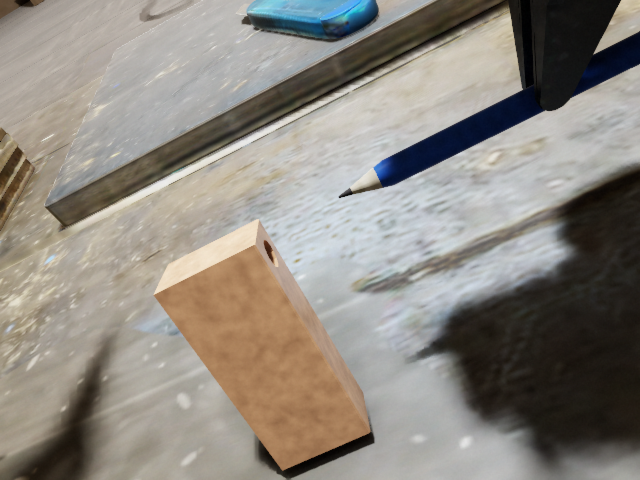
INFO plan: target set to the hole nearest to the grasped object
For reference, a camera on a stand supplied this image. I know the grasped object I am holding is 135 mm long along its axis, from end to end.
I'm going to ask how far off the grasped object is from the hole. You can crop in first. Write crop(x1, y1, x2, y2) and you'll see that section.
crop(140, 100, 420, 380)
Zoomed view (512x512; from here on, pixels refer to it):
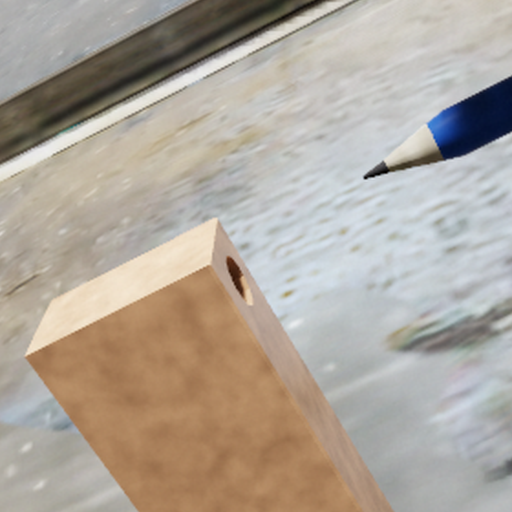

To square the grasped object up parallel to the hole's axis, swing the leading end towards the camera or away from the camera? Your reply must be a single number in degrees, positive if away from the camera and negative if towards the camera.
1
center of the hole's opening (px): (239, 280)
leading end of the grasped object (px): (363, 177)
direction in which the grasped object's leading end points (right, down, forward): [-0.89, 0.44, 0.12]
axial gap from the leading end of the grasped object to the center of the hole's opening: 24.1 mm
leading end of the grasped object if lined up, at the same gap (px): (379, 211)
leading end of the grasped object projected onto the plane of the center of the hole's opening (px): (223, 247)
